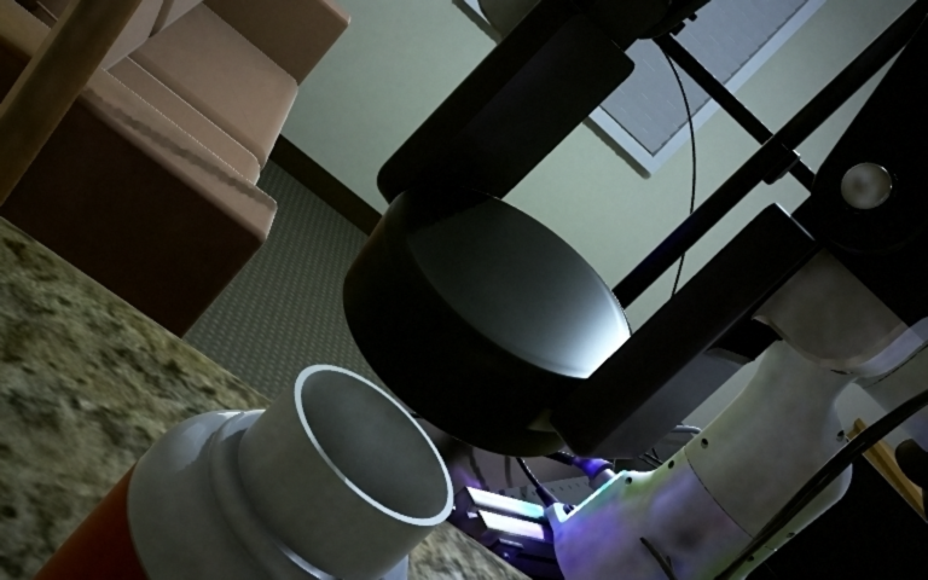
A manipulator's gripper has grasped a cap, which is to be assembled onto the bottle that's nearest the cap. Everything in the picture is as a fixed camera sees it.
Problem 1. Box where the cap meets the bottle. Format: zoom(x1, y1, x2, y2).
zoom(90, 40, 630, 580)
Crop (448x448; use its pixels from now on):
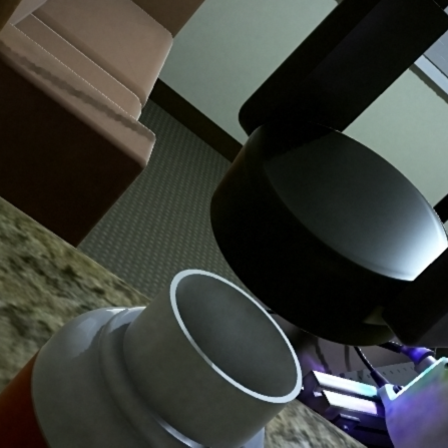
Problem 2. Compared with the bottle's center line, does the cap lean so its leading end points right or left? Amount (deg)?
6° right
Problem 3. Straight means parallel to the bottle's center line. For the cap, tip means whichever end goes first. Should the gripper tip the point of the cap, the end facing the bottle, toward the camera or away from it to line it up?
Toward the camera
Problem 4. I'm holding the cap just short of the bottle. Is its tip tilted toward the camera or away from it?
Away from the camera.
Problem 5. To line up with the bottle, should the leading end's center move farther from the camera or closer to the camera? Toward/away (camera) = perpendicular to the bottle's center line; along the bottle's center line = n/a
Farther
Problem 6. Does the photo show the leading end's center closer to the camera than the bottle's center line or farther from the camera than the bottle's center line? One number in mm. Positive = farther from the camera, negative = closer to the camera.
-4.2
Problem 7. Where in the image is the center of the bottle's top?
(238, 332)
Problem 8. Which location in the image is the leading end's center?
(312, 254)
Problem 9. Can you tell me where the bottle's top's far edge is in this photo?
(262, 307)
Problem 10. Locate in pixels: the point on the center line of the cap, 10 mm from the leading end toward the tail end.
(343, 214)
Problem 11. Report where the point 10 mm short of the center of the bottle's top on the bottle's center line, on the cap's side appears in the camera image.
(273, 297)
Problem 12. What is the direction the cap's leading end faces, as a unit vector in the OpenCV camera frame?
[-0.52, 0.70, 0.50]
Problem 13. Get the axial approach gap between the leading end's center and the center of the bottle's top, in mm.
22.5
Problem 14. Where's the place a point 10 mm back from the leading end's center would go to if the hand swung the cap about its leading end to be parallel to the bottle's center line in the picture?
(351, 214)
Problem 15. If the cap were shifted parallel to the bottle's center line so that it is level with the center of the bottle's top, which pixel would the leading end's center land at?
(229, 338)
